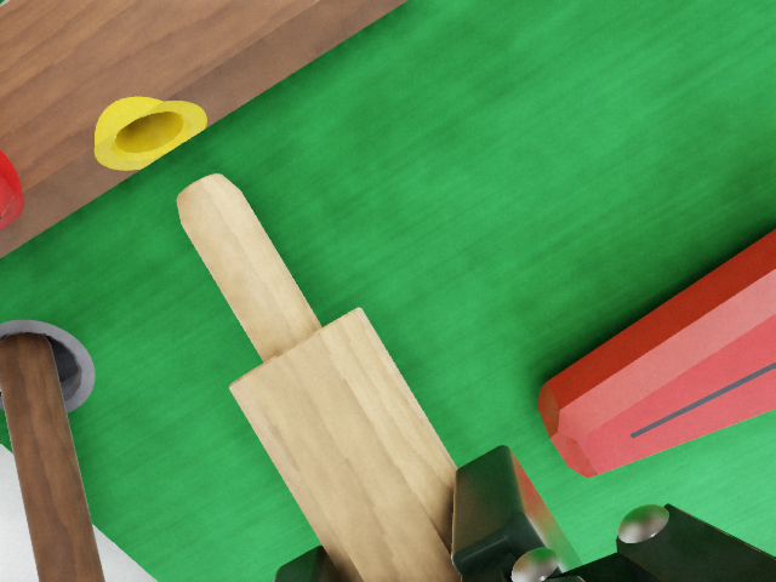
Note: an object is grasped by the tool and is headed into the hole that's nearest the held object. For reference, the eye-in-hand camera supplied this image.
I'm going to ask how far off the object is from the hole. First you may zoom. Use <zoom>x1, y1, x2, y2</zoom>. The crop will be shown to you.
<zoom>0, 0, 430, 430</zoom>
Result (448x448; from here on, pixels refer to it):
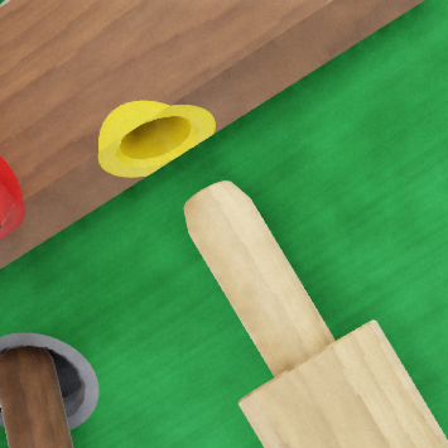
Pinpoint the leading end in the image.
(206, 193)
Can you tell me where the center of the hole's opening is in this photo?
(157, 141)
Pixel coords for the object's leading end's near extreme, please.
(204, 186)
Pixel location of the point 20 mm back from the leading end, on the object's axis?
(296, 344)
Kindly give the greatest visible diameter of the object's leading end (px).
62 px
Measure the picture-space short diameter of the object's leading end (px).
14 px
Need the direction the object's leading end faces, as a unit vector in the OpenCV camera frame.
[-0.51, -0.86, 0.01]
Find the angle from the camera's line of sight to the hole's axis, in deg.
60.7 degrees
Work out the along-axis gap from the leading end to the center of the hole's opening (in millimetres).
9 mm
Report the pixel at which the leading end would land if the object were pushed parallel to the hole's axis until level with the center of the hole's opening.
(178, 131)
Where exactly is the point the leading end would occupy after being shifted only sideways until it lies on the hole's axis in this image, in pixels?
(185, 204)
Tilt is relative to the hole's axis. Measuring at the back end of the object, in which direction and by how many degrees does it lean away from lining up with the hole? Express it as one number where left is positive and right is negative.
-6.5°
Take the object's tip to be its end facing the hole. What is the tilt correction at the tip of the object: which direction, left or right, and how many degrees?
Right, 6.5°
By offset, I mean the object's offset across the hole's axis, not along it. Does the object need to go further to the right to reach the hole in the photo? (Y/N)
N
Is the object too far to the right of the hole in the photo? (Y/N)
Y
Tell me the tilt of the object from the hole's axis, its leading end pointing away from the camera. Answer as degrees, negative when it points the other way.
-12.1
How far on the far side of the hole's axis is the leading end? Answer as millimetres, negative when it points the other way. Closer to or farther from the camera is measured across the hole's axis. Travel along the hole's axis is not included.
0
